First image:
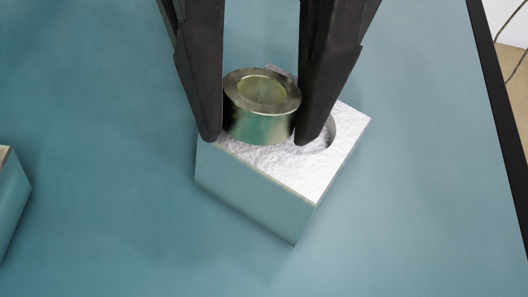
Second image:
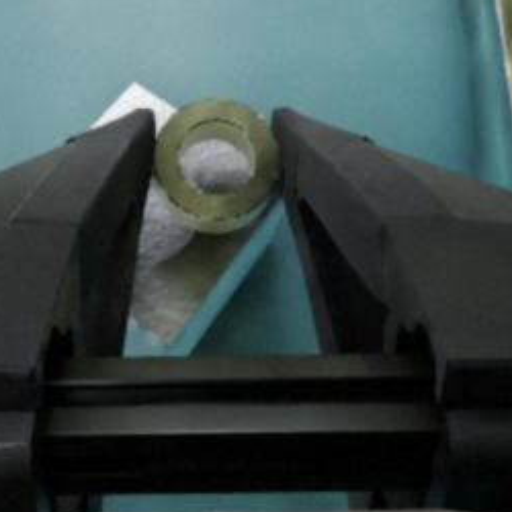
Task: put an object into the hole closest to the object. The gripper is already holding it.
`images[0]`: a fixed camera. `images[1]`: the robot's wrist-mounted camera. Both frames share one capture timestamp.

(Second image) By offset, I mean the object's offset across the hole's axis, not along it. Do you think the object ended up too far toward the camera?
No
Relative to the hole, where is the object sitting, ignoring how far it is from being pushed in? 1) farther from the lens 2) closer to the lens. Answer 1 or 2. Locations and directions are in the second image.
1
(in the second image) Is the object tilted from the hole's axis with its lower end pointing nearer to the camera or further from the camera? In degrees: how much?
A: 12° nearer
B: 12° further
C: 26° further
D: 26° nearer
B
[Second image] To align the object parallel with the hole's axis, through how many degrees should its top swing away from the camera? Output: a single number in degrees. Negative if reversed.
12
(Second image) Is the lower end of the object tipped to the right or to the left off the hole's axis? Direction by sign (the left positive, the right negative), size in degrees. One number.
-2
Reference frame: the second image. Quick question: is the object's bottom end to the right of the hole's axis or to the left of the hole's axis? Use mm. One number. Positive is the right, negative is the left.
15.2
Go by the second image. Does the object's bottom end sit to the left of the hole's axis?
no
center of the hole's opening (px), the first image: (297, 122)
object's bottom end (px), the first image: (255, 120)
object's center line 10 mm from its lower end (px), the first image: (261, 94)
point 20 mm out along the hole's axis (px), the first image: (312, 81)
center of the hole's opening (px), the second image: (137, 204)
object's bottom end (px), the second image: (213, 174)
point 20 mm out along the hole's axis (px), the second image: (139, 158)
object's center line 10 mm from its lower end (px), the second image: (216, 160)
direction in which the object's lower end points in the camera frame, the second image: [-0.02, 0.39, 0.92]
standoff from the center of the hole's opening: 5.7 mm
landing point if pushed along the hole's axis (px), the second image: (211, 187)
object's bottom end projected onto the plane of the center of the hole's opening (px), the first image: (253, 131)
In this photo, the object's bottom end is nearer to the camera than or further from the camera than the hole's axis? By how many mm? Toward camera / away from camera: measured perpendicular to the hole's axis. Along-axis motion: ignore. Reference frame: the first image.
9.3 mm nearer
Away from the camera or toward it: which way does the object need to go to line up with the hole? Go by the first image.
away
